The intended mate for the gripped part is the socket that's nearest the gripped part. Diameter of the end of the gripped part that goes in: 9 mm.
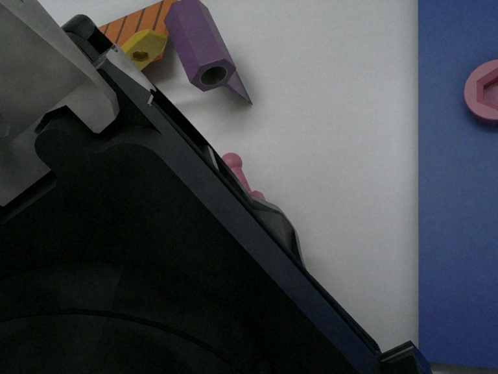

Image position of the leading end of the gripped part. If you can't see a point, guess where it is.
[226, 154]

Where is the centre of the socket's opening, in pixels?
[213, 75]

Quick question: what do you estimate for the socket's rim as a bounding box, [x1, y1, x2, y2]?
[200, 66, 226, 85]

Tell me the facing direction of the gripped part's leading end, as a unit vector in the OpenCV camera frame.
[-0.37, -0.84, 0.39]

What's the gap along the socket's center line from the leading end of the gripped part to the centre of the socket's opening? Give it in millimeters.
33 mm

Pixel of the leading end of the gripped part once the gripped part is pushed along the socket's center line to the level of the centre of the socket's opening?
[198, 89]

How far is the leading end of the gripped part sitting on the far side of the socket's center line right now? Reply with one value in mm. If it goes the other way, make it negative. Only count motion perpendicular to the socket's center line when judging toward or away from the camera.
5

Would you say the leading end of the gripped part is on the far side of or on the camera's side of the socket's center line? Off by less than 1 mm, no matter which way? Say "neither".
far side

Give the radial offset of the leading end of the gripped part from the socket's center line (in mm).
9 mm
